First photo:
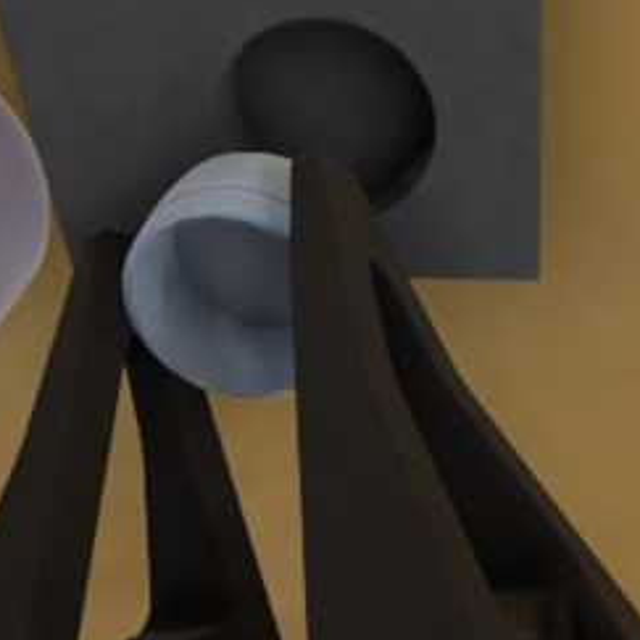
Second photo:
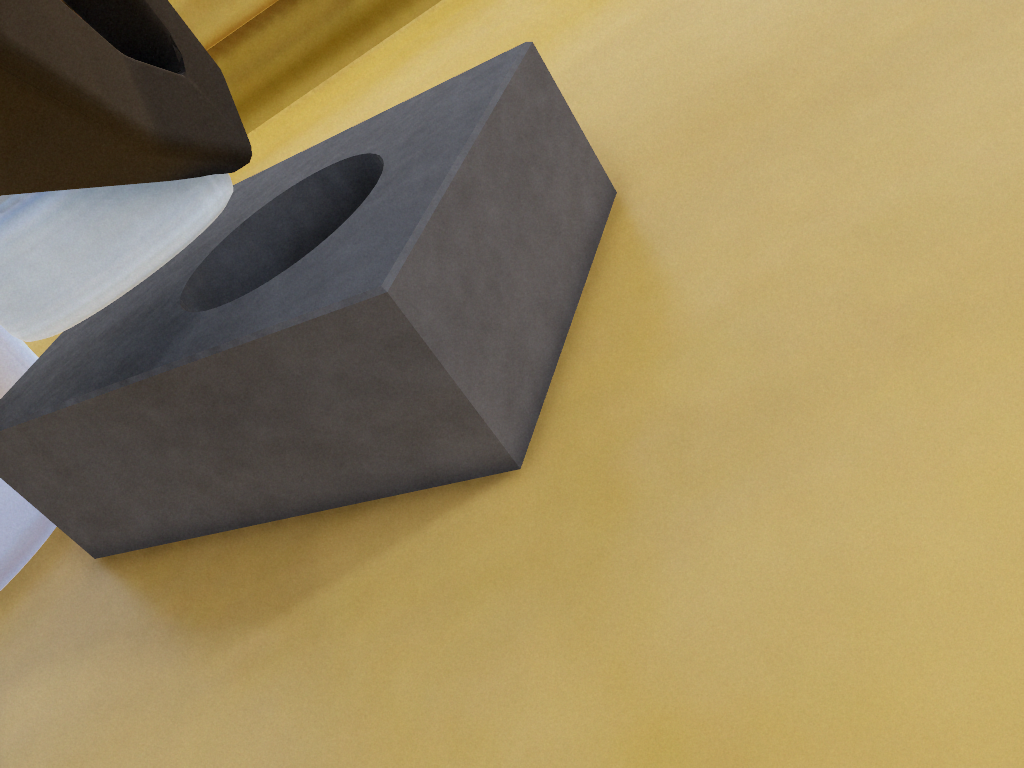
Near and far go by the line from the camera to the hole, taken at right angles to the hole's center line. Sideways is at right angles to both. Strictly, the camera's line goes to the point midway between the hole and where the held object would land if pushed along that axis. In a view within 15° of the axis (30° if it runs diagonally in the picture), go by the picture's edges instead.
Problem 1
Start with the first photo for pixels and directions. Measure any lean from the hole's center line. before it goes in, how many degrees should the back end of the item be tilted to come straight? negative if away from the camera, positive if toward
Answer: -2°
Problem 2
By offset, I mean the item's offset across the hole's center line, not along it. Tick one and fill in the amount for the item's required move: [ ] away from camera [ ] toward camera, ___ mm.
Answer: Toward camera, 18 mm
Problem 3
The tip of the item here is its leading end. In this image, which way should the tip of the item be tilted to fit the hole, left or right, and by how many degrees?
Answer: Left, 3 degrees
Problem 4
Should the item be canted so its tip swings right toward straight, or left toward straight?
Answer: Left
